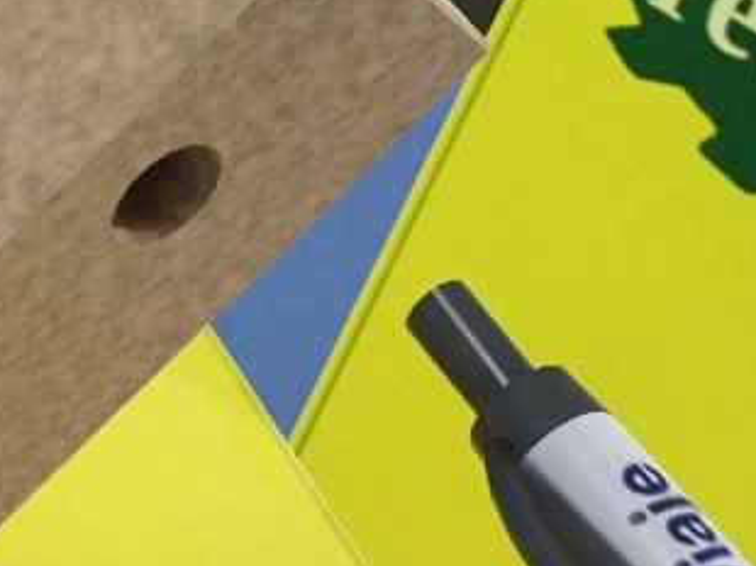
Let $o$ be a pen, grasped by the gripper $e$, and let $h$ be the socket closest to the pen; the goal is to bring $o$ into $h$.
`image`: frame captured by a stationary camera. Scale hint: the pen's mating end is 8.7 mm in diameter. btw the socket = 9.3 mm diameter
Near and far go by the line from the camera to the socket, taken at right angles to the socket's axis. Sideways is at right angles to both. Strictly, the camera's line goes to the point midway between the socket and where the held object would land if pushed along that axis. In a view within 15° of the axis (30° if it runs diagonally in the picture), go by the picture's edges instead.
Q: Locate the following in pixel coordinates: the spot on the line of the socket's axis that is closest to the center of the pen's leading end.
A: (311, 361)
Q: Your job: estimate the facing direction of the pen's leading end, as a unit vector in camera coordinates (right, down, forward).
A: [-0.55, -0.68, 0.49]
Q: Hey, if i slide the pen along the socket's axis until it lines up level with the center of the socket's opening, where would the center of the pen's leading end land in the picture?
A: (290, 143)
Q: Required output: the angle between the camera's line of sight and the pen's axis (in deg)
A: 64
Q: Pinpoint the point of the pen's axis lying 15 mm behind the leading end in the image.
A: (561, 459)
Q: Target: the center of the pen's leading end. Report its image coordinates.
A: (435, 306)
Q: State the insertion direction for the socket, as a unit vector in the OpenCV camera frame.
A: [-0.56, -0.64, 0.53]
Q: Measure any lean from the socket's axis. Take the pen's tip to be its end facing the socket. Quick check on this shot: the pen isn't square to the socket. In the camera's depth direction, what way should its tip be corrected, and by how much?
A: Away from the camera, 2°
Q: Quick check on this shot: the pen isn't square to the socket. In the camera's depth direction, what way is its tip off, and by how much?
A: Toward the camera, 2°
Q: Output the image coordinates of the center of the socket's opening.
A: (166, 195)
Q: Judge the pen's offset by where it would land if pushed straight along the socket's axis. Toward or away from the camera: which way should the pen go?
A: Toward the camera
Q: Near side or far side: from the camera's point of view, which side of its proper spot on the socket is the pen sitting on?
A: Far side
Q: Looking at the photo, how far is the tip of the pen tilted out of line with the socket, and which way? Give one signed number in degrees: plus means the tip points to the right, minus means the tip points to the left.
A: 2°
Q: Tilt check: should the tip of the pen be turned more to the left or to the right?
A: left
